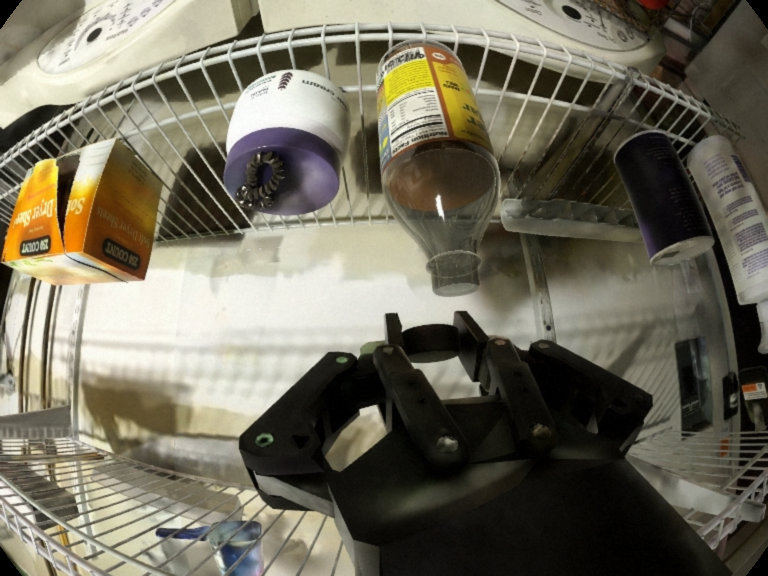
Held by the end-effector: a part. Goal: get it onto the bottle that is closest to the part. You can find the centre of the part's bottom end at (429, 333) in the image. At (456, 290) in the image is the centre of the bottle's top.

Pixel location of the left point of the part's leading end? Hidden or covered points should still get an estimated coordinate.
(400, 336)
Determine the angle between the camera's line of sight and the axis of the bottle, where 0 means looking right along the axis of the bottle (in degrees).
73 deg
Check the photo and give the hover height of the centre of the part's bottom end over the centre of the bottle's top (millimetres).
19.1 mm
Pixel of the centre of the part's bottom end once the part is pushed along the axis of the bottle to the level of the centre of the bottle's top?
(426, 297)
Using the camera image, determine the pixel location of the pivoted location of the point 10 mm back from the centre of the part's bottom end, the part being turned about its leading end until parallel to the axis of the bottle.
(430, 352)
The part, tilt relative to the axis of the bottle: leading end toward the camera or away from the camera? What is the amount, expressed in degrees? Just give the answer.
away, 7 deg
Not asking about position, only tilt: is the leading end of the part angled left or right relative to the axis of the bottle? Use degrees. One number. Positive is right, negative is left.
-2
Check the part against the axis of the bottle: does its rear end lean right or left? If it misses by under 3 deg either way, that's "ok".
ok
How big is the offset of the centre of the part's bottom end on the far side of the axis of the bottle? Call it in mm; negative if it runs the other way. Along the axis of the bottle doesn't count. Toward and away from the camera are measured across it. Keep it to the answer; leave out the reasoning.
6.9
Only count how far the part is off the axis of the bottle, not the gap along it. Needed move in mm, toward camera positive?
6.9 mm
